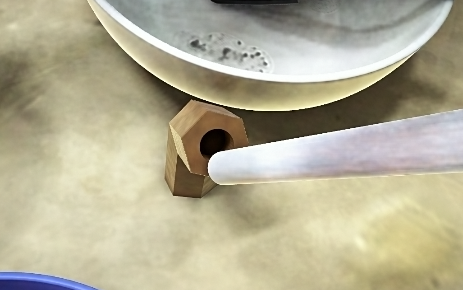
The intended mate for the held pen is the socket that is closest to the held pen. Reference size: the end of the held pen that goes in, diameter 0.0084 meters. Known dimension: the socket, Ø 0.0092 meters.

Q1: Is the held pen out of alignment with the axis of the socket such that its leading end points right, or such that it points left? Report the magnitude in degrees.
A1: 13° left
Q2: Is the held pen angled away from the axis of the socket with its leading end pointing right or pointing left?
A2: left
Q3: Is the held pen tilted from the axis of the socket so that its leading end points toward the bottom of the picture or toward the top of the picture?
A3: down
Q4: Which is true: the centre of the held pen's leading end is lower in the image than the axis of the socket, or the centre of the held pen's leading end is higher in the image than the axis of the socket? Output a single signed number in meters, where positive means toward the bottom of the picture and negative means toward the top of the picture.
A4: 0.0039
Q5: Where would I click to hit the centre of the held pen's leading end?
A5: (222, 168)
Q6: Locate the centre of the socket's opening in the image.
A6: (217, 146)
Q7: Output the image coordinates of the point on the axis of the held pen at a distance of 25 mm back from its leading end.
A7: (271, 162)
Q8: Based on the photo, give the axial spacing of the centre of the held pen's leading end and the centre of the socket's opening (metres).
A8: 0.0089
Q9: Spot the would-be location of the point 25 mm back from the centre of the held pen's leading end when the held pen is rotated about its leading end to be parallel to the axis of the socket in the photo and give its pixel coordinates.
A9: (246, 194)
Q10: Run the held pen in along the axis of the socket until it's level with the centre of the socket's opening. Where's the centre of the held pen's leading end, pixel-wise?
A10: (215, 160)
